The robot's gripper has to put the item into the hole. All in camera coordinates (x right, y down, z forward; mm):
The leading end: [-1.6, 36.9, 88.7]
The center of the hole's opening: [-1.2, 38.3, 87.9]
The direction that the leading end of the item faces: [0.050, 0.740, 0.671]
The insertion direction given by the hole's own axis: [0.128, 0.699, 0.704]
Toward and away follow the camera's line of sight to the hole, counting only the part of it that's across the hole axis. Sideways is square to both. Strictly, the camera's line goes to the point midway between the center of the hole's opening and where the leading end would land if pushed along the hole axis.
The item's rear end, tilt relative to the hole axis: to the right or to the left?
right

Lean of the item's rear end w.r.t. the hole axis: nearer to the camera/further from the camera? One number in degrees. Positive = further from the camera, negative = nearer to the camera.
1

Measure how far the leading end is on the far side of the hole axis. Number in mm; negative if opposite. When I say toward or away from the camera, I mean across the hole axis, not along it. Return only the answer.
2
